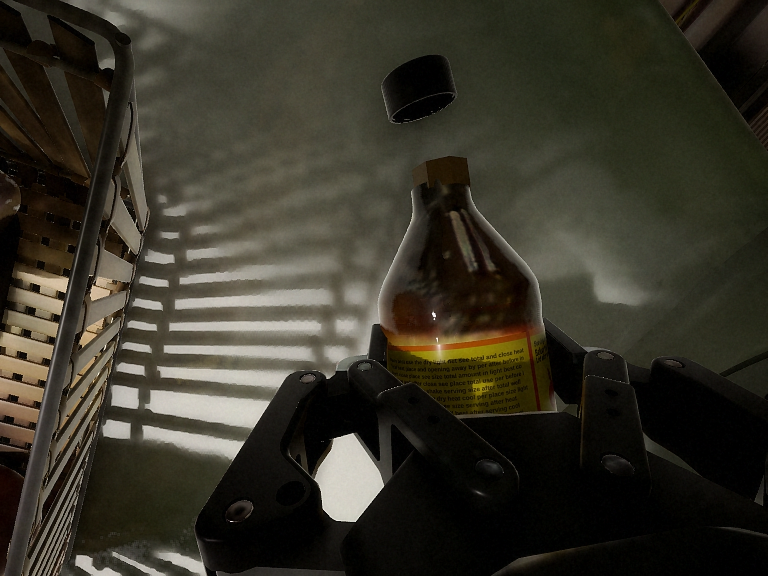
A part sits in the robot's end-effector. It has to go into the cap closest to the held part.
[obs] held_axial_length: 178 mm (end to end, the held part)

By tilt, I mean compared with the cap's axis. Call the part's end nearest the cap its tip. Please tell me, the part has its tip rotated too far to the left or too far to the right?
Too far to the right.
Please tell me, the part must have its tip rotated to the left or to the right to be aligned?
To the left.
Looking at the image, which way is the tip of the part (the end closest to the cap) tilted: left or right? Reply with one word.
right
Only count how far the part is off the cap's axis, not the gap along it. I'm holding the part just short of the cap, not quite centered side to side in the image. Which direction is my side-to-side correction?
Leftward.
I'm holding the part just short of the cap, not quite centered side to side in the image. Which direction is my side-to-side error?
Rightward.
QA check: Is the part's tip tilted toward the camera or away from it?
The tip is tilted 12.5° away from the camera.
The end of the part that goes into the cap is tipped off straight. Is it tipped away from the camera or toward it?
away
